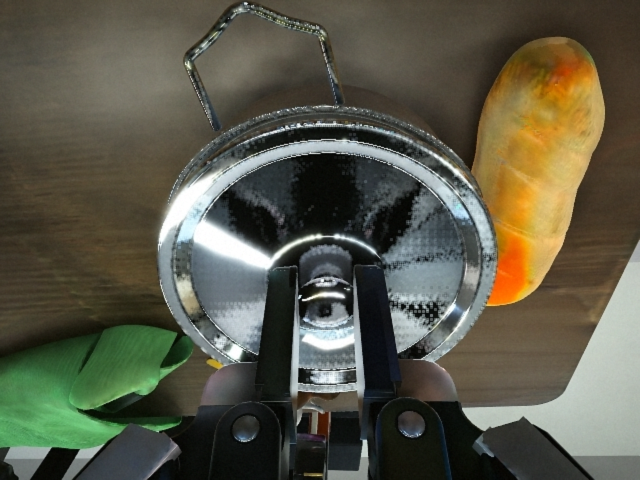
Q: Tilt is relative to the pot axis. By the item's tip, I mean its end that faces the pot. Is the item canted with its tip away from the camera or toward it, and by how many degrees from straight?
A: Tip away from the camera, 8°

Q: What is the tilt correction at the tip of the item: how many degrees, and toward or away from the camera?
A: 8° toward the camera
